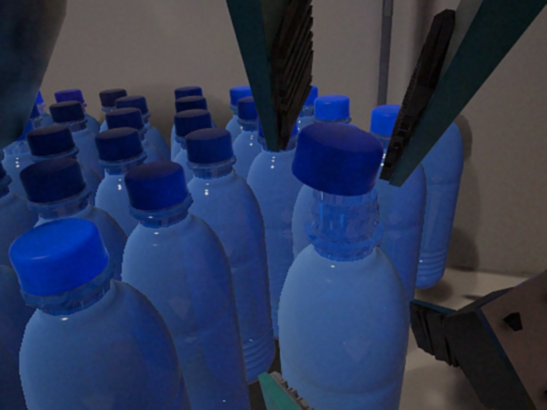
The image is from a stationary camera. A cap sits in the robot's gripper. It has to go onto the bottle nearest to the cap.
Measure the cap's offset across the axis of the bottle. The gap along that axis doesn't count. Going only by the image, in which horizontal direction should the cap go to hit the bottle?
Rightward
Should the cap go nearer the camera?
No
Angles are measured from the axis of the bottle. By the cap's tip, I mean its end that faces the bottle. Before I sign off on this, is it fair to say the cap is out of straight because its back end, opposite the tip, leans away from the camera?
No
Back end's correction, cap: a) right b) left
b
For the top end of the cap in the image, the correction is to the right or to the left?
left
